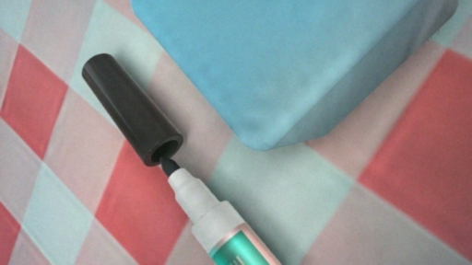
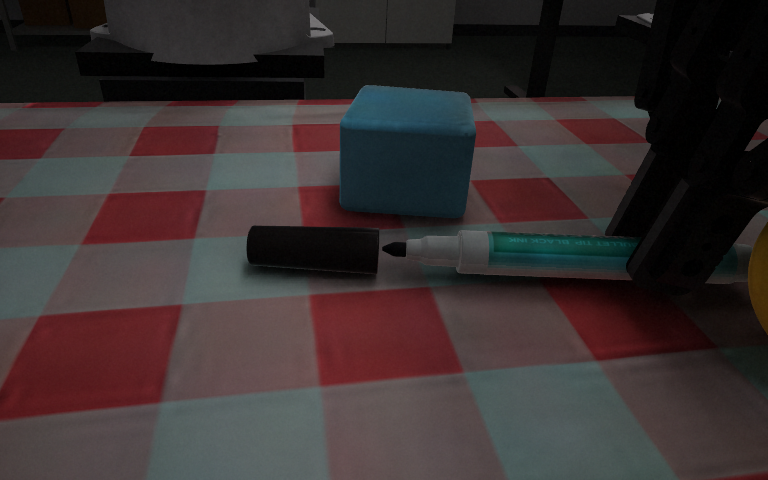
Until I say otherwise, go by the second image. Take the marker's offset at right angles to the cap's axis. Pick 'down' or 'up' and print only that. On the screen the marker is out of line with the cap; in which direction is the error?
up
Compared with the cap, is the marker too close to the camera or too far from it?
Too close
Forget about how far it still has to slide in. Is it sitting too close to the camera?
Yes
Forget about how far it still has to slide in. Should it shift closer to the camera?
No
